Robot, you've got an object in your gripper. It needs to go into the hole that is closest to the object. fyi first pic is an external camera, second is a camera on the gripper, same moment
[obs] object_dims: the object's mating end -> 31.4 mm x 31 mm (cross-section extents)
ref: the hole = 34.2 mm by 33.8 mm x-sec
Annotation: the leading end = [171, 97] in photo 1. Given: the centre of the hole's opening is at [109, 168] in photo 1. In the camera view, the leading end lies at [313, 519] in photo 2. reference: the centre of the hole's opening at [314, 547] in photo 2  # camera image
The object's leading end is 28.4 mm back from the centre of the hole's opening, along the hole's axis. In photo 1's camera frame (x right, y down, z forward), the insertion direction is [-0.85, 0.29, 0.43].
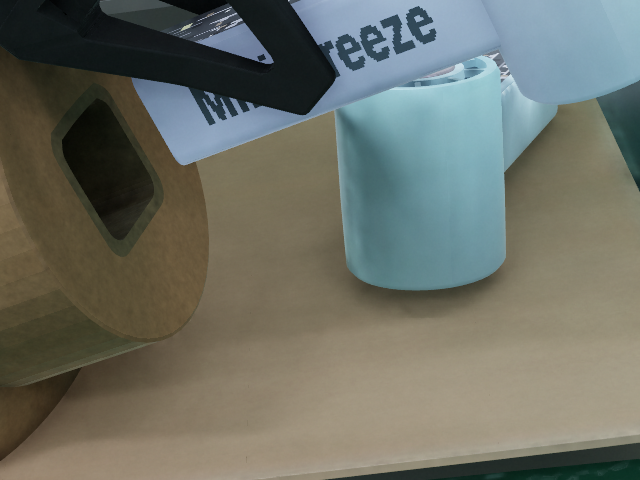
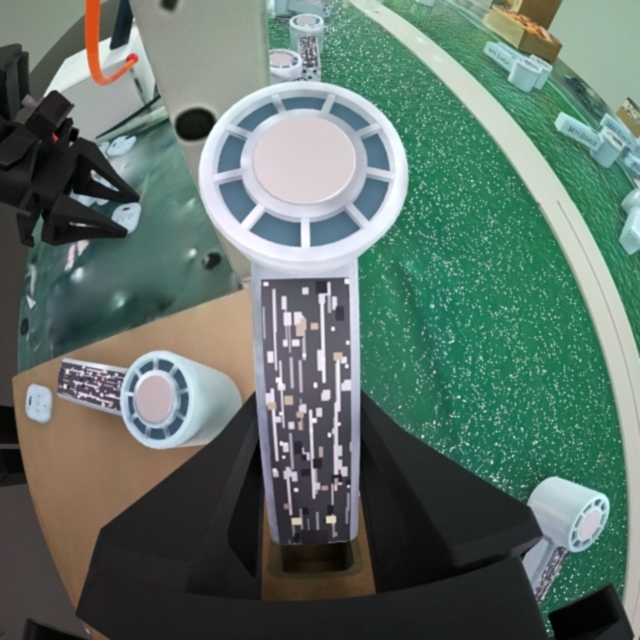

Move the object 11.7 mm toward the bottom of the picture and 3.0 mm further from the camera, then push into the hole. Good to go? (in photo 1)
Yes. It's already straight, so go ahead.
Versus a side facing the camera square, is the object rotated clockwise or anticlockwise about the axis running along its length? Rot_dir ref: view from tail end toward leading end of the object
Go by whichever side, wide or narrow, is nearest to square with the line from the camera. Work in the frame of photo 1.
Anticlockwise
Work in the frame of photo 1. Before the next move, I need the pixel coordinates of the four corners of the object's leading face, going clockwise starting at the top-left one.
[161, 25], [214, 120], [181, 172], [125, 73]
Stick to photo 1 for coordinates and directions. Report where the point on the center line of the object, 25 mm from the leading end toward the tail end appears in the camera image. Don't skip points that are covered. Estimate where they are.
[249, 67]
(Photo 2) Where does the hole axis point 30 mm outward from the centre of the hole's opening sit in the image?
[313, 498]
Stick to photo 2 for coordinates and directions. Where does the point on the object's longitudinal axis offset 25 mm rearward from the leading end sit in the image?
[310, 466]
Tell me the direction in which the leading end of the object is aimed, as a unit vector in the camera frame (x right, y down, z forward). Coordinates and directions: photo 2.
[0.03, 1.00, 0.04]
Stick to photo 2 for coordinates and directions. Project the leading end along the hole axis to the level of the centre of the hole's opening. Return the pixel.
[314, 565]
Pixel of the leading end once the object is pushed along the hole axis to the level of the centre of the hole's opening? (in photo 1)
[88, 131]
